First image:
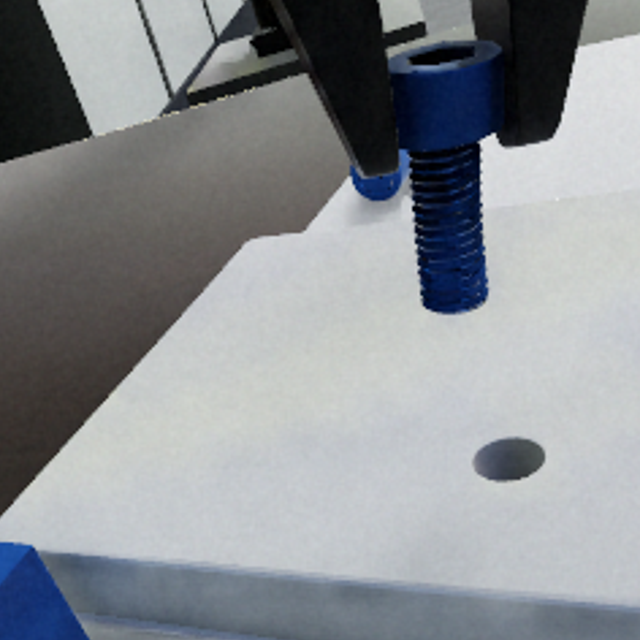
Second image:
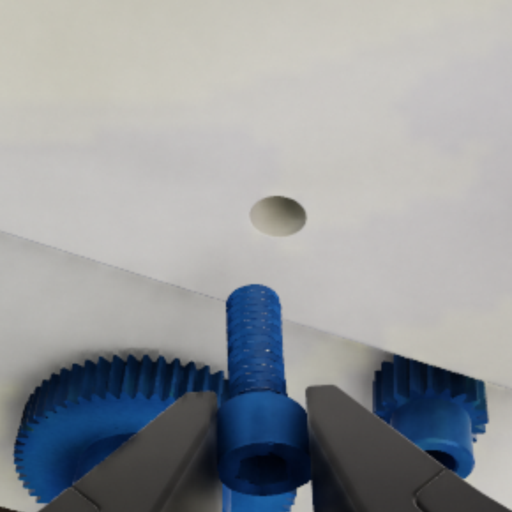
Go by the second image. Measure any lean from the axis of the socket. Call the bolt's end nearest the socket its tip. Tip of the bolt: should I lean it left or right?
Right.
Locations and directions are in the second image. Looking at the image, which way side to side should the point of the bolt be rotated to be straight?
Right
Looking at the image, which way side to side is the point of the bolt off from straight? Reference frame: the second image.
Left
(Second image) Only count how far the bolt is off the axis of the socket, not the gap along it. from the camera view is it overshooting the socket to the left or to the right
to the left
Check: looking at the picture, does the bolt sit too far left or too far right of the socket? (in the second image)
Too far left
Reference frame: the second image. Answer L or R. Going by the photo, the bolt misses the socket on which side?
L
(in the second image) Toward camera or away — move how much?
3.7 mm away from the camera.
